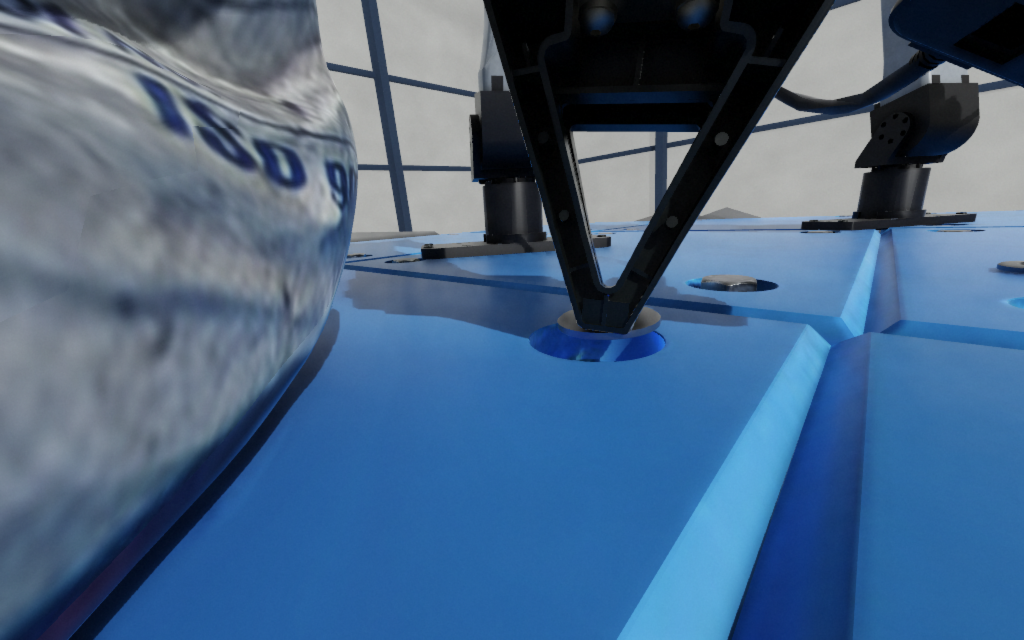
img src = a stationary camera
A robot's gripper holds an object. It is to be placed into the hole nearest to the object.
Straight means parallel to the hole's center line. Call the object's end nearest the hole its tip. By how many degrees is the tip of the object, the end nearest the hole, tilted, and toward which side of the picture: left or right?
3° to the right
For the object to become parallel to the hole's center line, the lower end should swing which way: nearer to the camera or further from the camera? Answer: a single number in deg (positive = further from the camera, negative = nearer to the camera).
-1
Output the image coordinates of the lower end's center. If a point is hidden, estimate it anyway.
(607, 324)
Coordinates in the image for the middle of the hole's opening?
(595, 337)
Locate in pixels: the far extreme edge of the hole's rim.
(596, 320)
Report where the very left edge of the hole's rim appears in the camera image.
(529, 336)
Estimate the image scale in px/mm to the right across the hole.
3.3
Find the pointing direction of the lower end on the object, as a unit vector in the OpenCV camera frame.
[0.11, 0.96, 0.26]
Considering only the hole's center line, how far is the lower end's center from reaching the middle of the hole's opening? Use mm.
4.2 mm
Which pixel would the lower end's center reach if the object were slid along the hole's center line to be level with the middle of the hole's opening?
(607, 337)
